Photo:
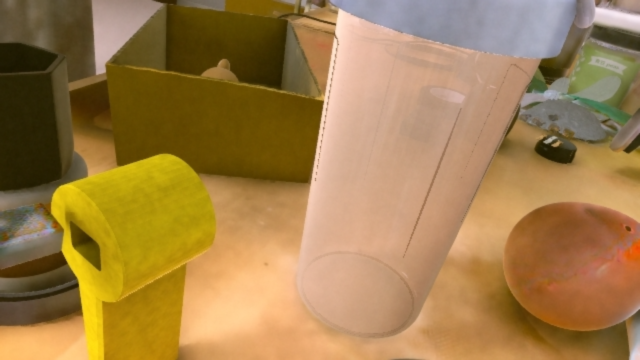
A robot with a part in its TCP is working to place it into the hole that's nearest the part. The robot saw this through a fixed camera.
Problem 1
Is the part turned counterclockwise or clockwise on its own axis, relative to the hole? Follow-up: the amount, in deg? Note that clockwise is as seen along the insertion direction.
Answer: clockwise, 8 deg
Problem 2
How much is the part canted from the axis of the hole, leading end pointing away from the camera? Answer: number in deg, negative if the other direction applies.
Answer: 2
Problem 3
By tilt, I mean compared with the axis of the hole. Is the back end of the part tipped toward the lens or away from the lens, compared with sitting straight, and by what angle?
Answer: Toward the lens, 2°
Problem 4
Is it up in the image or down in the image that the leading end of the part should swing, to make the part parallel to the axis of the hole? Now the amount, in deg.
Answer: up, 7 deg
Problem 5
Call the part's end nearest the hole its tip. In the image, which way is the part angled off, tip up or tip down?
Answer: Tip down
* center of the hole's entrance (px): [85, 245]
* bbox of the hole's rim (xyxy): [69, 218, 101, 273]
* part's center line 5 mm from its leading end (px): [33, 231]
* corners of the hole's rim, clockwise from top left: [69, 218], [99, 244], [101, 273], [72, 246]
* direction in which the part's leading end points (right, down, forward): [0.60, -0.19, 0.78]
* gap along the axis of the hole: 5.4 mm
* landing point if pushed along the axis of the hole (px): [72, 219]
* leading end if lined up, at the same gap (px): [66, 253]
